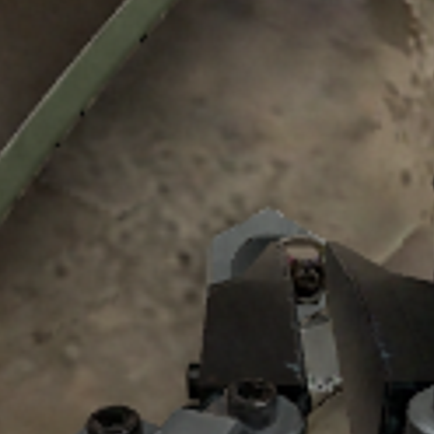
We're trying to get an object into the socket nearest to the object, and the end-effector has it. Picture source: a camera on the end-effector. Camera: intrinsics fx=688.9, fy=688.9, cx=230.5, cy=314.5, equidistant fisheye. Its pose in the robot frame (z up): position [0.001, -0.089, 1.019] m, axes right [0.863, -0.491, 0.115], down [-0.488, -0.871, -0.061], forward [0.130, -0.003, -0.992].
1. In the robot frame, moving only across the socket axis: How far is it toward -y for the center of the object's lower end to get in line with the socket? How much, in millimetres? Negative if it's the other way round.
-2.7
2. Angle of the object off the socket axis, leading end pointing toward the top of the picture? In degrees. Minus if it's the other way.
24
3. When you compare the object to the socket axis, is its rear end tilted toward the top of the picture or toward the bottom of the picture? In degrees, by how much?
24 degrees down
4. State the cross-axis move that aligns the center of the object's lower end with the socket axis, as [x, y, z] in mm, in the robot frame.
[-0.5, 2.7, 0.0]
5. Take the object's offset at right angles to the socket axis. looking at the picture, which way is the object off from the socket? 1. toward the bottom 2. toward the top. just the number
1
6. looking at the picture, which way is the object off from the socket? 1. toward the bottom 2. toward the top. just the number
1
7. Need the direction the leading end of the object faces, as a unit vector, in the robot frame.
[0.24, 0.33, -0.91]
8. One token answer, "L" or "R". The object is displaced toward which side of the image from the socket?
R
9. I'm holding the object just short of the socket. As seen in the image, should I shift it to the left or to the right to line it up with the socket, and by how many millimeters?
To the left, 1.8 mm
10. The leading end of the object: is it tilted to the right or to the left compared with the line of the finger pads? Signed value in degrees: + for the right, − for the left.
-5
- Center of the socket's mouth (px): [270, 272]
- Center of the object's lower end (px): [297, 269]
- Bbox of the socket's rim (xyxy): [230, 233, 308, 312]
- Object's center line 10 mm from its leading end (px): [305, 284]
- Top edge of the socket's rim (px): [269, 233]
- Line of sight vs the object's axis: 19 degrees
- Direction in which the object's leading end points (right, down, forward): [-0.06, -0.35, 0.94]
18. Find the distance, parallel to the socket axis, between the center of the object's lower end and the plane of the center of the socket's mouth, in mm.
Can't tell exactly when looking along the axis: roughly 16 to 33 mm. A side view would help.
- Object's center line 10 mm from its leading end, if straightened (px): [308, 262]
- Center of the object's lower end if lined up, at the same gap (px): [289, 259]
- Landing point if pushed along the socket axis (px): [277, 281]
